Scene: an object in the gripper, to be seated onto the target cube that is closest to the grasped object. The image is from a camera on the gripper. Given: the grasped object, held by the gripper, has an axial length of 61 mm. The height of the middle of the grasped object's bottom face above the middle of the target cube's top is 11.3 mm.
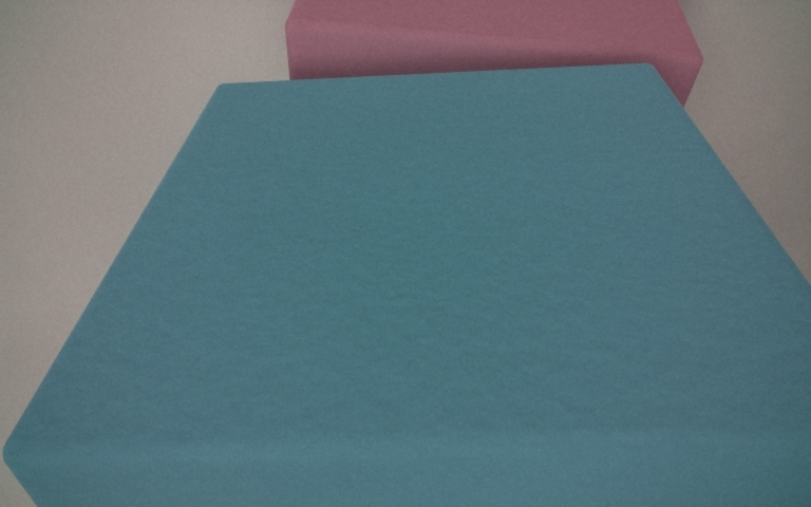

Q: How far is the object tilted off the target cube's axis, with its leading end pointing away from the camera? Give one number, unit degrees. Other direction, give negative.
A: 9

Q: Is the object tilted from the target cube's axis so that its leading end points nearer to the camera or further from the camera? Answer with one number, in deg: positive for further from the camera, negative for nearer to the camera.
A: 9
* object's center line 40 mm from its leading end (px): (444, 452)
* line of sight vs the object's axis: 37°
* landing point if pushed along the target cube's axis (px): (440, 198)

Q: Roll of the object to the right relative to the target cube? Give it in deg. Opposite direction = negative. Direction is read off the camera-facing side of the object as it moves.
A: -6

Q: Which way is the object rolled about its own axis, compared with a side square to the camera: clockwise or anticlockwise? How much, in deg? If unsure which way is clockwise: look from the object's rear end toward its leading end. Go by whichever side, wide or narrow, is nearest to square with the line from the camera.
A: 0°

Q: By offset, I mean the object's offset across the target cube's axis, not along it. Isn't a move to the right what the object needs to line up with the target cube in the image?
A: Yes

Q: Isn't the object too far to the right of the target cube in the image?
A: No
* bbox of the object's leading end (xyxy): [215, 58, 654, 371]

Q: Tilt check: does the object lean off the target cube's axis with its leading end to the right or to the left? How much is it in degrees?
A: left, 4°

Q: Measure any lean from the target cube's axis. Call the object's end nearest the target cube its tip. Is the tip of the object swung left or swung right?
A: It's swung left.
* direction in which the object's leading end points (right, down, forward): [0.02, -0.62, 0.79]
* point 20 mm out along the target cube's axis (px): (467, 284)
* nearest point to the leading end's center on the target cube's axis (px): (467, 244)
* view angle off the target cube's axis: 42°
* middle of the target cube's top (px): (468, 198)
